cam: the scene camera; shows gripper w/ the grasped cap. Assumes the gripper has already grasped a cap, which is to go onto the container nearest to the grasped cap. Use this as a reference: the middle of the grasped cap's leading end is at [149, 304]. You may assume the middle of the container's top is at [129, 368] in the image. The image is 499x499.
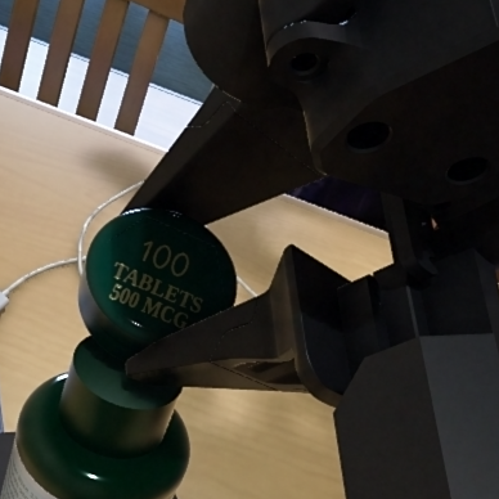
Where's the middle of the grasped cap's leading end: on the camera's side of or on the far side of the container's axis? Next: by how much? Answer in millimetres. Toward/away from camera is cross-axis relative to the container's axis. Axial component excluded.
far side, 12 mm

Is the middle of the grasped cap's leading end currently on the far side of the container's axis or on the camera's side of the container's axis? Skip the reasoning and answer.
far side

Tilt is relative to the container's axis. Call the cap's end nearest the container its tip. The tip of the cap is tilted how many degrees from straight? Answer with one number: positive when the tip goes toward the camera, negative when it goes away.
-23°

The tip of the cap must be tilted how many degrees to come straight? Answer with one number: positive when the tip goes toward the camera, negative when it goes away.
+23°

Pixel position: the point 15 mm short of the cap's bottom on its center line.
[162, 276]

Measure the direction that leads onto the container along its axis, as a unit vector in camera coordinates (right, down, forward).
[-0.31, 0.71, 0.64]

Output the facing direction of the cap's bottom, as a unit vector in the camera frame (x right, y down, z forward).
[-0.27, 0.39, 0.88]

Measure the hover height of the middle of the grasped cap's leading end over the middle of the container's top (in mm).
14 mm

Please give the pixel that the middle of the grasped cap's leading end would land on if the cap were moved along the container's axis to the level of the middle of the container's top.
[136, 342]

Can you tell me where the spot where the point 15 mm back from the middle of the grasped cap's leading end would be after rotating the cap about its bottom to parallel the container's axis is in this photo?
[165, 259]
